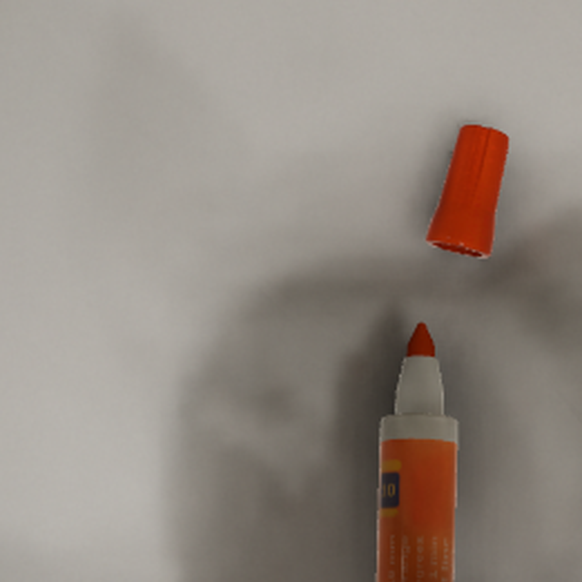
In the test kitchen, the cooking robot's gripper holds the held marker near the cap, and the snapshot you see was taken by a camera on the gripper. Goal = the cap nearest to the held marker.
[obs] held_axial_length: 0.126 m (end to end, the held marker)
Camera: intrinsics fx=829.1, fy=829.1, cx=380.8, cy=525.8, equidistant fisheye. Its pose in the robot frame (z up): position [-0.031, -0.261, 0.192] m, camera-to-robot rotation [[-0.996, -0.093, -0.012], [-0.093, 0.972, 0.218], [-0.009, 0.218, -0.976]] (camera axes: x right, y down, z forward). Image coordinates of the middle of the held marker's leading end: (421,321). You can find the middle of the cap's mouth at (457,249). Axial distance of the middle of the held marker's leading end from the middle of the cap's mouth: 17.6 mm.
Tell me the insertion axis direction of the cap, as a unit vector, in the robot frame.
[-0.13, -0.99, 0.00]
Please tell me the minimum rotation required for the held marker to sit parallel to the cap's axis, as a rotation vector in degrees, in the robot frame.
[-15, 2, -11]
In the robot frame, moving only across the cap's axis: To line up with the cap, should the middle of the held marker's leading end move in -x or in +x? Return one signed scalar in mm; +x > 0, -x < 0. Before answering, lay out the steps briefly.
Move right ≈ 4.0 mm, along [-0.99, 0.13, 0.04]
Move away from the camera ≈ 2.4 mm, along [-0.04, 0.00, -1.00]
x: 4.0 × -0.99 + 2.4 × -0.04 = -4.1 mm
Final answer: -4.1
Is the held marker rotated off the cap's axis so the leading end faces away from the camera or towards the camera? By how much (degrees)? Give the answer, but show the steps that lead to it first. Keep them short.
If it were straight, the held marker would be seen about 88° from end-on
It's seen about 73° from end-on
Its back end leans 88 - 73 = 15° towards the camera, so its leading end points away from the camera
Final answer: 15 degrees away
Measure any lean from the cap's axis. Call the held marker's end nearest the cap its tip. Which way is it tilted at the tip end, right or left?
left
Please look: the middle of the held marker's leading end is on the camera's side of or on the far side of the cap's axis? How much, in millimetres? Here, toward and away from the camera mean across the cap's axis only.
Unclear from this view: probably between 15.0 mm to the camera's side and 2.0 mm to the far side. I'd look again from closer, or from another side.
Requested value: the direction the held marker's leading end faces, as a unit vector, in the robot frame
[0.06, -0.96, -0.26]
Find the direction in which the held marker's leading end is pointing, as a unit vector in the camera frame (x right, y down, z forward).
[0.03, -1.00, 0.04]
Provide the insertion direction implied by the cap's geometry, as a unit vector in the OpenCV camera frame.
[0.23, -0.95, -0.22]
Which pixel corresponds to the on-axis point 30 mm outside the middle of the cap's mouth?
(426,380)
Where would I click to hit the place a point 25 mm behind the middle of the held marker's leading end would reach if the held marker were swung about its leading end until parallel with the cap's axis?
(395,432)
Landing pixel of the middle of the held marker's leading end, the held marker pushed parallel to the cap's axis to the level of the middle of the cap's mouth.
(439,243)
